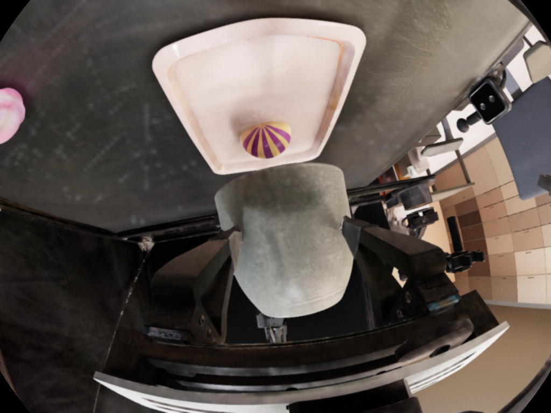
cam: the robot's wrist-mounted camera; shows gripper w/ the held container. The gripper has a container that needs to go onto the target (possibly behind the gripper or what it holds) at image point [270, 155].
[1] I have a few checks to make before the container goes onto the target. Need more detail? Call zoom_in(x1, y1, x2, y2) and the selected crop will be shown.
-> zoom_in(180, 110, 370, 300)
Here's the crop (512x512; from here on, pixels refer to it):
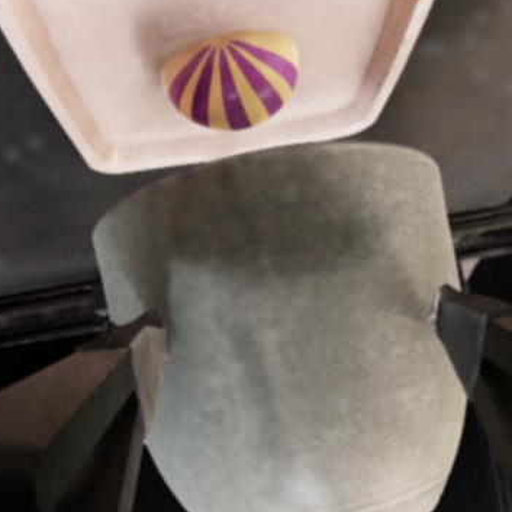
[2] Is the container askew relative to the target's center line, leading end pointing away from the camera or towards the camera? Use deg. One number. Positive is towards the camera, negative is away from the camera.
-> +1
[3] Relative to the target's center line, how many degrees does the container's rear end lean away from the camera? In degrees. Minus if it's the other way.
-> +1
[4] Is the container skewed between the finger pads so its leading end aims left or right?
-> Left
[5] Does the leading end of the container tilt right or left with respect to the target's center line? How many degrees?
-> 0°
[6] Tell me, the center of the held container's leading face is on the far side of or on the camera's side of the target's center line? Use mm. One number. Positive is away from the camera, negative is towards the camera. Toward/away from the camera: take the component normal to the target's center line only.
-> -8.9
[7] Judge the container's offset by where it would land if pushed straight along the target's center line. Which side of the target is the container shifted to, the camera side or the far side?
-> The camera side, 8.9 mm.
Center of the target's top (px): (242, 123)
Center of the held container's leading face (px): (269, 211)
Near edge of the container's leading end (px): (257, 145)
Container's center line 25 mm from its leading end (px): (282, 279)
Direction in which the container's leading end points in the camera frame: [-0.18, -0.96, 0.21]
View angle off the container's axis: 74°
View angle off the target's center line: 64°
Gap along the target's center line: 41.0 mm
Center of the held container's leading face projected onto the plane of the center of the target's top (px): (248, 111)
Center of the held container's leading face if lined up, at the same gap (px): (261, 220)
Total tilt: 1°
